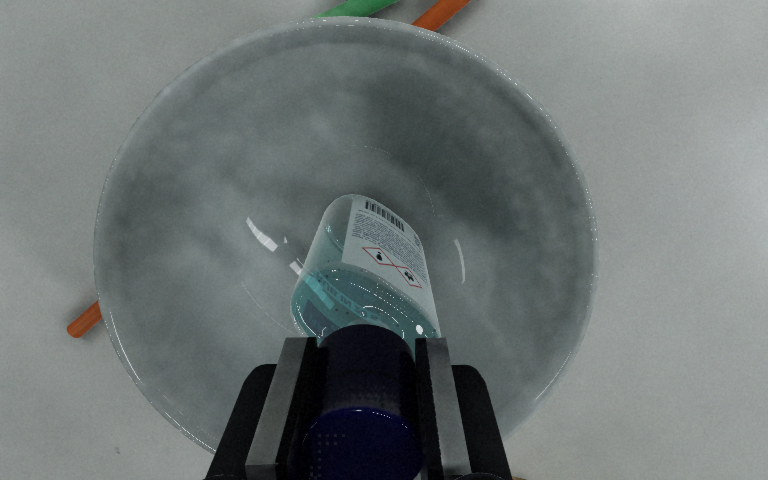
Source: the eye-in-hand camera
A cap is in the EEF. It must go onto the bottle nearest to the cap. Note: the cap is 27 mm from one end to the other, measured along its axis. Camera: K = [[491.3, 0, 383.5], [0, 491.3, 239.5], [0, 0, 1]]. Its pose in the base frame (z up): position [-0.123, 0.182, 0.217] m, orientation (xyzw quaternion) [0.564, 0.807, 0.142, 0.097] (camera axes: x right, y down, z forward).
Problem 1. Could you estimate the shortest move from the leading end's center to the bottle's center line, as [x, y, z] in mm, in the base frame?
[6.9, 2.7, 0.0]
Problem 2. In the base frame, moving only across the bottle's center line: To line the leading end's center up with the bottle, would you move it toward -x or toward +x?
+x
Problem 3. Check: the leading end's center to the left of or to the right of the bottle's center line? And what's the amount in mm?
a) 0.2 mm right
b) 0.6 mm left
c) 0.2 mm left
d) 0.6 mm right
b
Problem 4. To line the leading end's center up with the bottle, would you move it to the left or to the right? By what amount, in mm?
right, 0.6 mm
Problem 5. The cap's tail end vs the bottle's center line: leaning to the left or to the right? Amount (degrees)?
right, 0.6 degrees
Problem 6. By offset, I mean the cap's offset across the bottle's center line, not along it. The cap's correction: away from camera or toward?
Away from the camera.
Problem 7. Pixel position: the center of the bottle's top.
x=367, y=341
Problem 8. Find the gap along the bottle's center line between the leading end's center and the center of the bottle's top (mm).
22.5 mm
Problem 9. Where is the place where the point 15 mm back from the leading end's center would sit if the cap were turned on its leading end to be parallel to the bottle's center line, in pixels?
x=361, y=407
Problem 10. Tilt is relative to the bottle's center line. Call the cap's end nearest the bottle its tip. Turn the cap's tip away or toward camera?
away
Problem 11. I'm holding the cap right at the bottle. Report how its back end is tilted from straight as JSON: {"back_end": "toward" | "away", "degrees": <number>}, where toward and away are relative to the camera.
{"back_end": "away", "degrees": 6.1}
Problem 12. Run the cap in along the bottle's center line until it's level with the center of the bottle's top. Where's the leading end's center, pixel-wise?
x=366, y=318
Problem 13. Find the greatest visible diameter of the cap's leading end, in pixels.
101 px
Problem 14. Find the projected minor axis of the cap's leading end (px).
80 px
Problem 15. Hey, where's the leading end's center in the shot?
x=364, y=365
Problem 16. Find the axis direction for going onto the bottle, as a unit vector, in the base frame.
[0.00, 0.00, -1.00]
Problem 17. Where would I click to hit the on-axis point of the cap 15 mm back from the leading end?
x=361, y=413
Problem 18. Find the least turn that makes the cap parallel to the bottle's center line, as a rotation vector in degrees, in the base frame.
[2, -6, 0]
